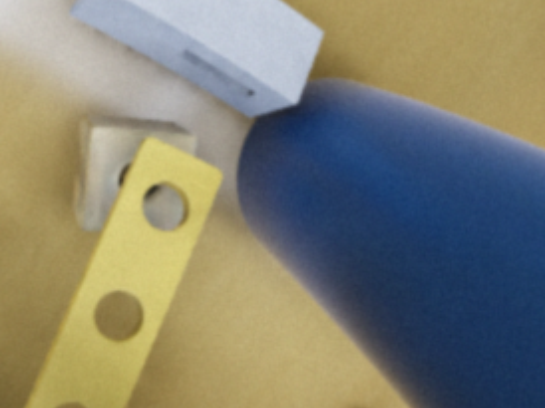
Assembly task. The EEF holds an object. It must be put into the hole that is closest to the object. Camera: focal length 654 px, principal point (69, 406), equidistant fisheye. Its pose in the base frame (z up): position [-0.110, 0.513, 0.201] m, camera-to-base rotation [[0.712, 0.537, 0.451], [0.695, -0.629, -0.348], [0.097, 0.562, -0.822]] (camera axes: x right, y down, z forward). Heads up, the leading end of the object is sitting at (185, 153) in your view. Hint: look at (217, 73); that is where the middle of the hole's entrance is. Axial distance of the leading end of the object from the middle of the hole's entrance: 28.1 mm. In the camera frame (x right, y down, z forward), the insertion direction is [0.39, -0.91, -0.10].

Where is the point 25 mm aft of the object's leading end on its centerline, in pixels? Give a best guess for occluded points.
(147, 239)
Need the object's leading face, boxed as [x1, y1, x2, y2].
[144, 131, 225, 174]
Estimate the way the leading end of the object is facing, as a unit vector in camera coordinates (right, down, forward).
[0.40, -0.91, -0.09]
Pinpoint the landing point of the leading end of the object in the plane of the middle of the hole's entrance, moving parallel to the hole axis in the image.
(222, 65)
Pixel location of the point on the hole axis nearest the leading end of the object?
(180, 159)
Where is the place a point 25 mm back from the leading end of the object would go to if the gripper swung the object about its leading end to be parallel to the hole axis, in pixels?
(148, 240)
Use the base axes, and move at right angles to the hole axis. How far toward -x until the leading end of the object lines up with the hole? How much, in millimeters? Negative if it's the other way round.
-2
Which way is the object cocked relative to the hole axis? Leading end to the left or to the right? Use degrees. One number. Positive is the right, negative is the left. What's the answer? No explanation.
1
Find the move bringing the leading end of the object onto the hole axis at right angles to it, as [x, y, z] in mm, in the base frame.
[2.4, -1.8, -5.6]
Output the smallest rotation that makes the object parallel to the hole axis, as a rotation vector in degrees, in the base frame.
[0, 0, 1]
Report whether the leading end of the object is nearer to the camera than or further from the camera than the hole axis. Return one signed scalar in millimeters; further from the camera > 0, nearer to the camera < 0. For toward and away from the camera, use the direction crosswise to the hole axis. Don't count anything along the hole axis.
-6
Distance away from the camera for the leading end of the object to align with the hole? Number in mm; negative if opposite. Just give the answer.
6
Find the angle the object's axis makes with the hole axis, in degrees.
1
